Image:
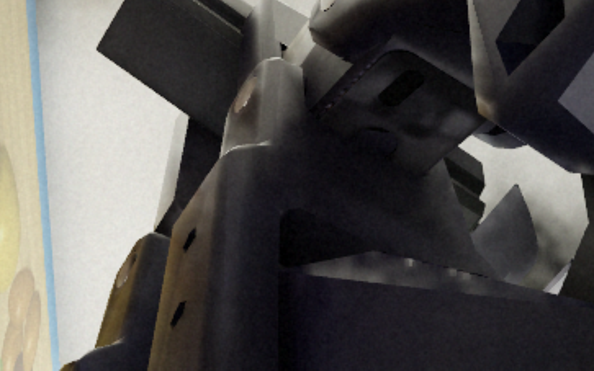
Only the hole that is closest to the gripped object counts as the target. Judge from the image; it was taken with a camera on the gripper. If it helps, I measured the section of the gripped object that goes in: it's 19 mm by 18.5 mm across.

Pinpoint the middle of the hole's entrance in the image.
(489, 261)
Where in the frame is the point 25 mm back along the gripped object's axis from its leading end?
(338, 145)
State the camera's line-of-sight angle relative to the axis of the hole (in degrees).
62
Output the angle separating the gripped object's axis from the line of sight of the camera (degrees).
73
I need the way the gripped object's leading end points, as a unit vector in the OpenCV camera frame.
[0.82, 0.56, 0.07]
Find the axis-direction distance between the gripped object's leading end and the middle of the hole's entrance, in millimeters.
3.9
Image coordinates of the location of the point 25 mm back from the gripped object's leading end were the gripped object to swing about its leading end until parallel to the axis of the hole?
(337, 153)
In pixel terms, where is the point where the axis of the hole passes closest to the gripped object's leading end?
(470, 250)
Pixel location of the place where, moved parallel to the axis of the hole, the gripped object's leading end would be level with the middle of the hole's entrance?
(474, 235)
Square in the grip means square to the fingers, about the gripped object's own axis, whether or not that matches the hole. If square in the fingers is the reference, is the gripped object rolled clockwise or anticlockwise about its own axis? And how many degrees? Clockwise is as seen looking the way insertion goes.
2° clockwise
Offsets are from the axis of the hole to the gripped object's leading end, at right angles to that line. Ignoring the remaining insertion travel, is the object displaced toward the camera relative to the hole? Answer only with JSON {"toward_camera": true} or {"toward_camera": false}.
{"toward_camera": false}
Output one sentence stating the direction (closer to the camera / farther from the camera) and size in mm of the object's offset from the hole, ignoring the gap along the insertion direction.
The object is 9.3 mm farther from the camera.
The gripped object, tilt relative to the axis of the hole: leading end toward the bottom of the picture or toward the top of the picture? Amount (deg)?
3° down
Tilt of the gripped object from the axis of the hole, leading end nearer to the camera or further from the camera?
Nearer
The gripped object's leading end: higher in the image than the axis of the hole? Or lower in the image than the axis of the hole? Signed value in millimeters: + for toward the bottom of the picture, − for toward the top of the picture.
-2.4
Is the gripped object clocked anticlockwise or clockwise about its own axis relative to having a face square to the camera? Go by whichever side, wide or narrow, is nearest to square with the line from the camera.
Clockwise
